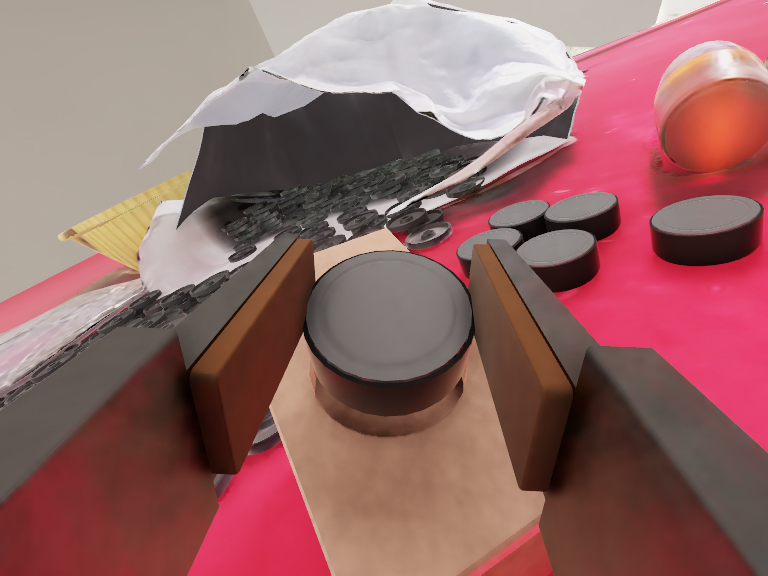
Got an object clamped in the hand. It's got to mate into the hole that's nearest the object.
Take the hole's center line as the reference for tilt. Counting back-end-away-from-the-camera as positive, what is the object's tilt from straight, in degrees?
-4 degrees

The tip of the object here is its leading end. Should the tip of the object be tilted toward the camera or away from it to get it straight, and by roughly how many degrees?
Toward the camera, 4°
